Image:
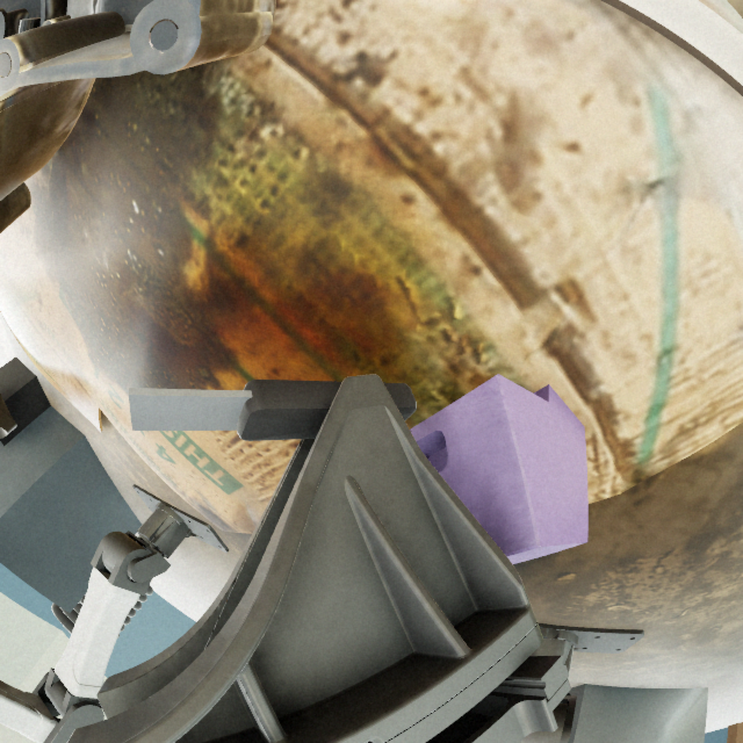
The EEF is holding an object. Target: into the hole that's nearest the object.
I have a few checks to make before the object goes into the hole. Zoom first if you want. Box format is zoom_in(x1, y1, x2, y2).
zoom_in(160, 260, 510, 610)
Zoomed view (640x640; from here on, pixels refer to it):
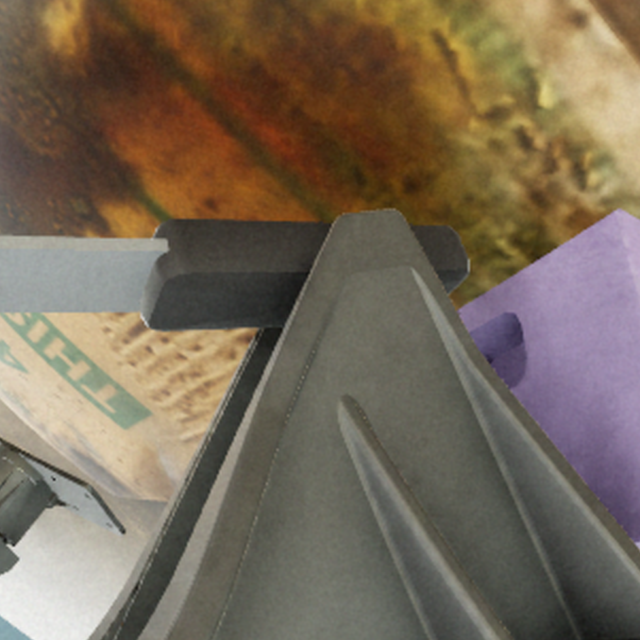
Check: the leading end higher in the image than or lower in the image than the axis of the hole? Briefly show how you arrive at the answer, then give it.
Leading end at (444, 273), hole at (478, 364)
Gap along the axis ≈ 12.6 mm
Pushed straight in, it lands at (491, 289)
Its miss has a component of 76.0 px toward the top of the picture
Scale that way ≈ 5.07 px/mm
Offset = 76.0 / 5.07 = 15.0 mm
=> Higher
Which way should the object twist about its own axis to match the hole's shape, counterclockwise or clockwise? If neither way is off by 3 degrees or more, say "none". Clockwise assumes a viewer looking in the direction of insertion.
Clockwise
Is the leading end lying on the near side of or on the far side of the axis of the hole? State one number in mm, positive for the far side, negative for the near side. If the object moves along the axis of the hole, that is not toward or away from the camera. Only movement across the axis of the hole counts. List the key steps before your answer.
Leading end at (444, 273), hole at (478, 364)
Gap along the axis ≈ 12.6 mm
Pushed straight in, it lands at (491, 289)
Its miss has a component of 9.5 px to the far side
Scale that way ≈ 3.38 px/mm
Offset = 9.5 / 3.38 = 2.8 mm
=> 2.8
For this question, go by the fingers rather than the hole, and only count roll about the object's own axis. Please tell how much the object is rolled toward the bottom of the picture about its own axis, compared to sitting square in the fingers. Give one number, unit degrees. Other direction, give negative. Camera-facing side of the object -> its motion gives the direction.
-6
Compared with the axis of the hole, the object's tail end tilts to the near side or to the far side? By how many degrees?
Near side, 2 degrees
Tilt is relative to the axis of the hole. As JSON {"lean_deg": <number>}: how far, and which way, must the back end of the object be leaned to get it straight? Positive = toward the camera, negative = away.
{"lean_deg": -2}
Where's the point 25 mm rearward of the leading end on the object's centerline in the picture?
(327, 275)
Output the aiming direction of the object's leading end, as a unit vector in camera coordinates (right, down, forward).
[0.84, 0.04, 0.55]
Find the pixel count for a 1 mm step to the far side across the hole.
3.4
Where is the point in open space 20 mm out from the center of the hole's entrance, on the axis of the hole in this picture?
(397, 344)
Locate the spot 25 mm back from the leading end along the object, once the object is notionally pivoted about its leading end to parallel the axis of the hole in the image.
(332, 233)
